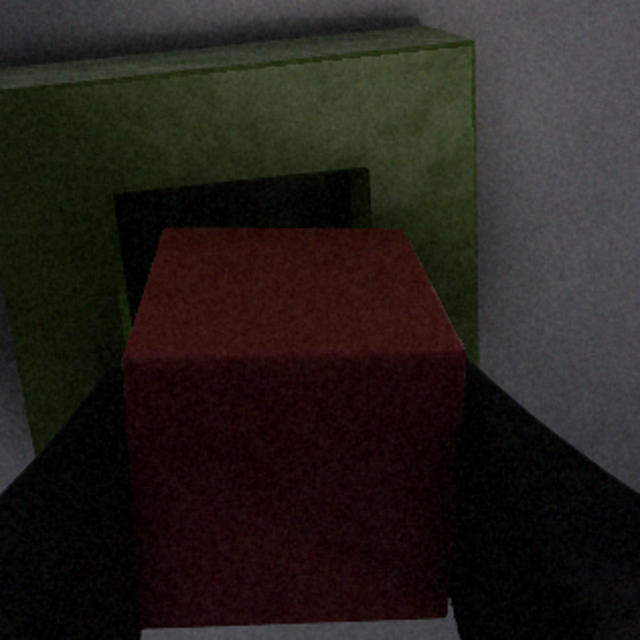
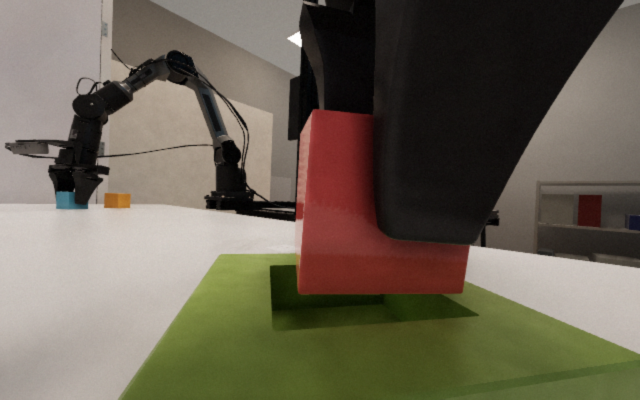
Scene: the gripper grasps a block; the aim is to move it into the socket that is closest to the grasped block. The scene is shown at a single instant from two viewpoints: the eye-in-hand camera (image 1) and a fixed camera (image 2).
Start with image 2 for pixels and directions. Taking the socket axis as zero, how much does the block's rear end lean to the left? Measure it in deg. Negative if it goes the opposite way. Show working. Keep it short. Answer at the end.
Leading end at [360, 262]
30 mm back along its center line: [369, 165]
If it were straight, that would be at [364, 165]
The difference has a component of 4.5 px to the right
At about 3.37 px/mm, that's 4.5 / 3.37 = 1.3 mm
Its rear end leans asin(1.3 / 30) = 2° that way, so its leading end points to the left
=> -2
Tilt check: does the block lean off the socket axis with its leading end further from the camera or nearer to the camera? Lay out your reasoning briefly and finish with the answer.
If it were straight, the block would be seen about 76° from end-on
It's seen about 70° from end-on
Its rear end leans 76 - 70 = 6° nearer to the camera, so its leading end points further from the camera
=> Further
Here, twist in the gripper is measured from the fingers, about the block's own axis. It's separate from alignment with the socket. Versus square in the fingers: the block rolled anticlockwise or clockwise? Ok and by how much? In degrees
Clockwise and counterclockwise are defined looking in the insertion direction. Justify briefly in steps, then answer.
Across its leading end, its midline runs from [294, 261] to [420, 263]
Square in the fingers, that would run from [295, 263] to [419, 262]
So it's rolled about 3° clockwise
=> Clockwise, 3 degrees
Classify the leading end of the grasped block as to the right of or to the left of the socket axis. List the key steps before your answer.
Leading end at [360, 262], socket at [349, 284]
Gap along the axis ≈ 5.1 mm
Pushed straight in, it lands at [359, 279]
Its miss has a component of 9.7 px to the right
Scale that way ≈ 3.39 px/mm
Offset = 9.7 / 3.39 = 2.9 mm
=> Right
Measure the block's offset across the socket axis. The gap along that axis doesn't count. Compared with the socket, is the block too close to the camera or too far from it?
Too far
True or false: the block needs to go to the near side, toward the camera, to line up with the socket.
True
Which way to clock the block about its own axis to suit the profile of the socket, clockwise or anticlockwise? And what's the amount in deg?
Anticlockwise, 5 degrees
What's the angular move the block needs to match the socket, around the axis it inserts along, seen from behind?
5 degrees counterclockwise
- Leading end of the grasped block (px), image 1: [284, 334]
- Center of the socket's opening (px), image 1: [251, 300]
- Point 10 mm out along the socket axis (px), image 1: [258, 326]
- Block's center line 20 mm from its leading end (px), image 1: [289, 401]
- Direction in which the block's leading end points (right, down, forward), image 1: [-0.04, -0.27, 0.96]
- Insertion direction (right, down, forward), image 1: [-0.16, -0.26, 0.95]
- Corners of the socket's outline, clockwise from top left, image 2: [267, 265], [384, 263], [481, 315], [273, 332]
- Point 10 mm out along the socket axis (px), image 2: [350, 250]
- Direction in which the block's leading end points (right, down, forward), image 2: [-0.07, 0.99, 0.13]
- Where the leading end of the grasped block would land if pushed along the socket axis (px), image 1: [279, 321]
